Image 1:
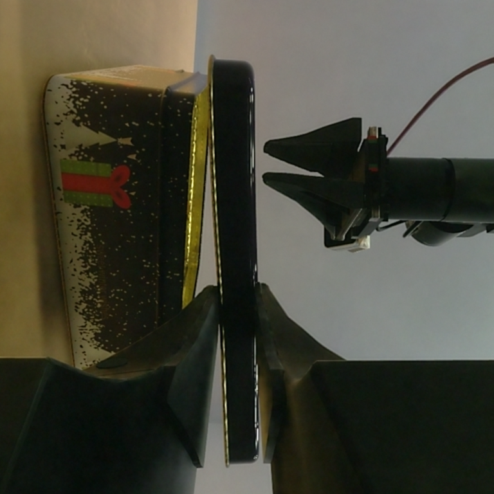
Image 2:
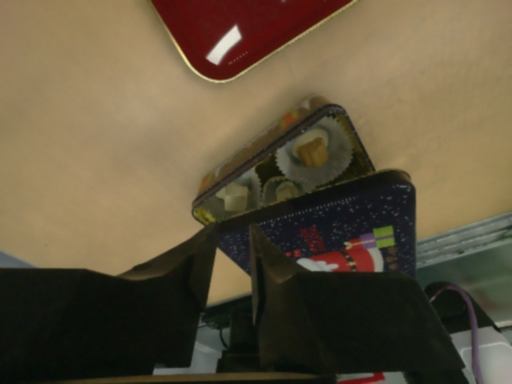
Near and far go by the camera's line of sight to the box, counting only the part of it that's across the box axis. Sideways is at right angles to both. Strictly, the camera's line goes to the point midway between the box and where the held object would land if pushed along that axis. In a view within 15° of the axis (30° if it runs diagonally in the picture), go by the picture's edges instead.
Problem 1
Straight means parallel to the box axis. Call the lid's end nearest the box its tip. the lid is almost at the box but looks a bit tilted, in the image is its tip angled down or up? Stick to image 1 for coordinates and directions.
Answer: its tip is angled down.
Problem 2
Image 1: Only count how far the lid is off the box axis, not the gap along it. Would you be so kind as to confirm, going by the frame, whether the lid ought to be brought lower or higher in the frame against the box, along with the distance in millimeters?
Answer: Higher, 13 mm
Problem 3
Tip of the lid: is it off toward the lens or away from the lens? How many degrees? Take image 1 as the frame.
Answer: Away from the lens, 4°
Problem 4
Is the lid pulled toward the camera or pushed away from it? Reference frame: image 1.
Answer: pulled
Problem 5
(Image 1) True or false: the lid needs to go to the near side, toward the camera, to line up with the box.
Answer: False
